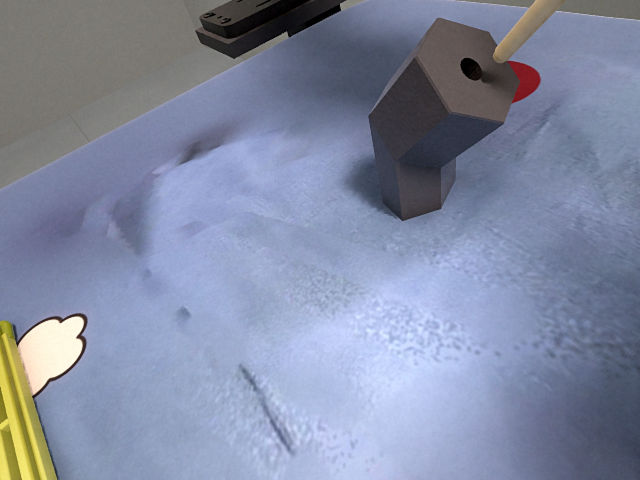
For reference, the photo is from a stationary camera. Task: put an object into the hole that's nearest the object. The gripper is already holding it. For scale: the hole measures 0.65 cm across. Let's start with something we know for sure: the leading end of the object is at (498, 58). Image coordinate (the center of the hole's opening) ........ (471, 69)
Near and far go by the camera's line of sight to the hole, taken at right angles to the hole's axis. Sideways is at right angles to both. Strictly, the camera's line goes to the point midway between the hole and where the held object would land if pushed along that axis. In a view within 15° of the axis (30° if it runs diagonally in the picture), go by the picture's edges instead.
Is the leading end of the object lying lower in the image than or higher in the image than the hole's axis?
lower
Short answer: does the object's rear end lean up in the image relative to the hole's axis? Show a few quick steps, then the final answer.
Leading end at (498, 58)
10 mm back along its center line: (531, 21)
If it were straight, that would be at (534, 25)
The difference has a component of 4.5 px up in the image
At about 4.78 px/mm, that's 4.5 / 4.78 = 0.9 mm
Its rear end leans asin(0.9 / 10) = 5° that way, so its leading end points down in the image
=> yes
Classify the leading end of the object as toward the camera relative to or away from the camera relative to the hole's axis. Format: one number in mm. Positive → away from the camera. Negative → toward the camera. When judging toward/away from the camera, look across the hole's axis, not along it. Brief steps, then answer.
Leading end at (498, 58), hole at (471, 69)
Gap along the axis ≈ 5.6 mm
Pushed straight in, it lands at (481, 74)
Its miss has a component of 3.8 px away from the camera
Scale that way ≈ 2.7 px/mm
Offset = 3.8 / 2.7 = 1.4 mm
=> 1.4
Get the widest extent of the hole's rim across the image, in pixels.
27
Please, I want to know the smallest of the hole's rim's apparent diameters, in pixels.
18
